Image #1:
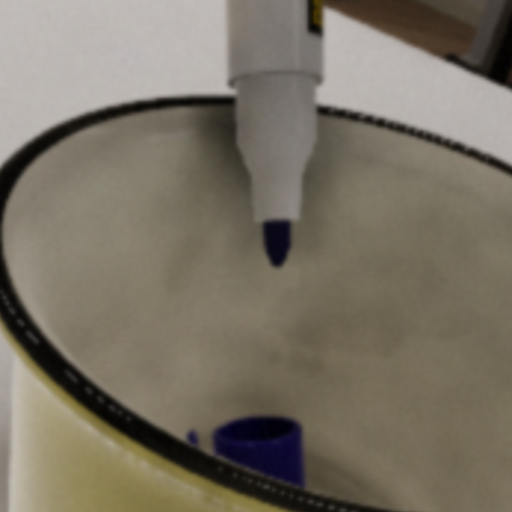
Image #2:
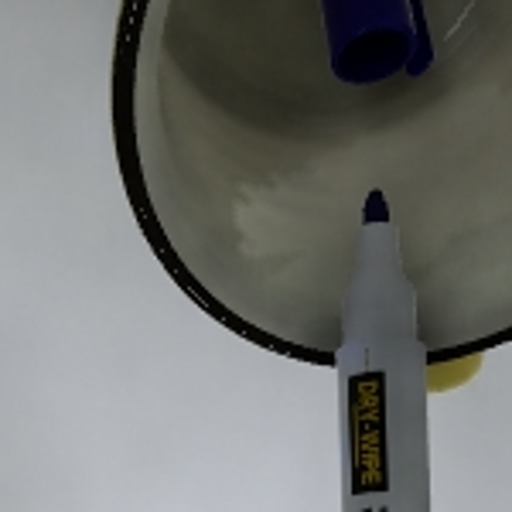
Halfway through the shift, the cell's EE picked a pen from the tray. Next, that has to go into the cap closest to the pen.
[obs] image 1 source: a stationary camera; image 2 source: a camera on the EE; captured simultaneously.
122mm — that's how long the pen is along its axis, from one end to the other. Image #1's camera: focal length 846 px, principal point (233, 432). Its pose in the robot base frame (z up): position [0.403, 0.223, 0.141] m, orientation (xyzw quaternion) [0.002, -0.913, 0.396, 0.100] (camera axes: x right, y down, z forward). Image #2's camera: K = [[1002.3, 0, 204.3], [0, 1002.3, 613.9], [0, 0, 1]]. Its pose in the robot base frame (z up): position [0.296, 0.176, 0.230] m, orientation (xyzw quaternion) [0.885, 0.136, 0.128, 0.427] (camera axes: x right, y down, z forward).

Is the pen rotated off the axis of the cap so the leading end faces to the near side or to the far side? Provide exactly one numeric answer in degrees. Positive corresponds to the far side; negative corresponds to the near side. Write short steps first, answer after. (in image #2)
If it were straight, the pen would be seen about 61° from end-on
It's seen about 64° from end-on
Its tail end leans 64 - 61 = 3° to the far side, so its leading end points to the near side
=> -3

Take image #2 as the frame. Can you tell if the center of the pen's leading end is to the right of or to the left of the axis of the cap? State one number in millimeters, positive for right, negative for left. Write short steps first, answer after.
Leading end at (375, 189), cap at (374, 55)
Gap along the axis ≈ 26.9 mm
Pushed straight in, it lands at (348, 49)
Its miss has a component of 24.6 px left
Scale that way ≈ 5.84 px/mm
Offset = 24.6 / 5.84 = 4.2 mm
=> -4.2

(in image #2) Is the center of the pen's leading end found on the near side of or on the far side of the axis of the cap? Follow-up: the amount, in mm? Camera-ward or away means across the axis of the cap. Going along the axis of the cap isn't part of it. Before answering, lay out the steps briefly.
Image #2: leading end at (375, 189), cap at (374, 55)
Image #1: leading end at (277, 268), cap at (256, 429)
Let g be the gap along the axis, d the offset away from image #2's camera, and s the offset to the right in image #2
s ≈ -4.2 mm
In image #2 it looks 19.9 mm out along the axis: 0.82 g + 0.57 d + 0.01 s = 19.9
In image #1 it looks 5.7 mm across the axis (right is positive): -0.72 d - 0.69 s = 5.7
Solving: g = 27.0 mm, d = -3.9 mm
=> near side, 3.9 mm

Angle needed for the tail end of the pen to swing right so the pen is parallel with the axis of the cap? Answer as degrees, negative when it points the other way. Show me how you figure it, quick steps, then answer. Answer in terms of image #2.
Leading end at (375, 189)
50 mm back along its center line: (384, 474)
If it were straight, that would be at (427, 465)
The difference has a component of 44.7 px left
At about 6.08 px/mm, that's 44.7 / 6.08 = 7.4 mm
Its tail end leans asin(7.4 / 50) = 9° that way, so its leading end points right
=> 9
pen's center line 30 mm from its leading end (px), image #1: (275, 72)
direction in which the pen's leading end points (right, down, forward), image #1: [0.02, 0.98, 0.18]
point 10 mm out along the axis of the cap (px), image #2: (384, 105)
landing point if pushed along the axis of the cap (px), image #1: (289, 425)

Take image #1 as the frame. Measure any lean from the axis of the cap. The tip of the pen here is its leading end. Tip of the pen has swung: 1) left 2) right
1
